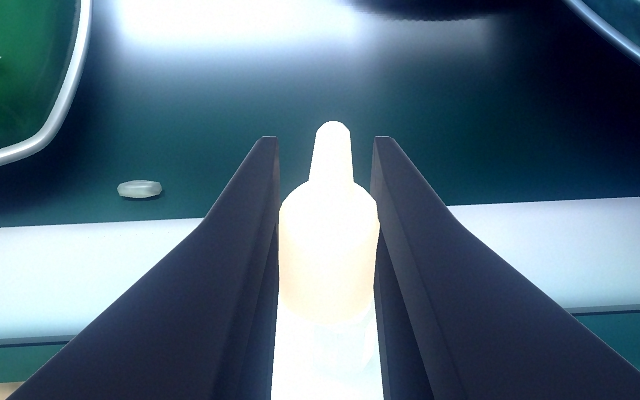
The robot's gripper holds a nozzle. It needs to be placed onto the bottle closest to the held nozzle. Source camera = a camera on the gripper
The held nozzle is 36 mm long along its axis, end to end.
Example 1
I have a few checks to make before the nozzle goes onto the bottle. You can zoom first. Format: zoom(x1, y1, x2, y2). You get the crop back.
zoom(100, 40, 460, 400)
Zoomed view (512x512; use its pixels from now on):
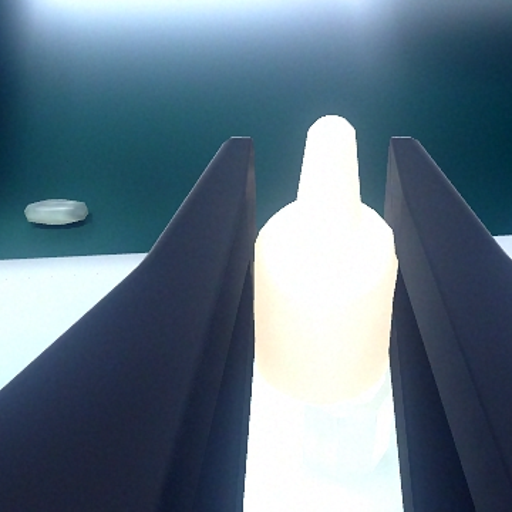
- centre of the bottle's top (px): (345, 373)
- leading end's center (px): (322, 349)
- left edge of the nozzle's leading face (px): (253, 347)
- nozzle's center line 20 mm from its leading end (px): (322, 236)
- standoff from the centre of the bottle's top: 5.6 mm
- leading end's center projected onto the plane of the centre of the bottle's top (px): (321, 374)
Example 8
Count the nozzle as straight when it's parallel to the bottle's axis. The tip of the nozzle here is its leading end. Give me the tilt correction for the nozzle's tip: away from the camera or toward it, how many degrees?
Away from the camera, 5°
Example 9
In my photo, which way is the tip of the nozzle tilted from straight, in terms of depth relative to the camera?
Toward the camera
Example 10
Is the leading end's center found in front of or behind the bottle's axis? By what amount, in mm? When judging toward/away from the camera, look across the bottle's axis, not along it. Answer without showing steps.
0.2 mm in front
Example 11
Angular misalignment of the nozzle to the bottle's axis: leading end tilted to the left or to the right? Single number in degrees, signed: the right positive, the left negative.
1
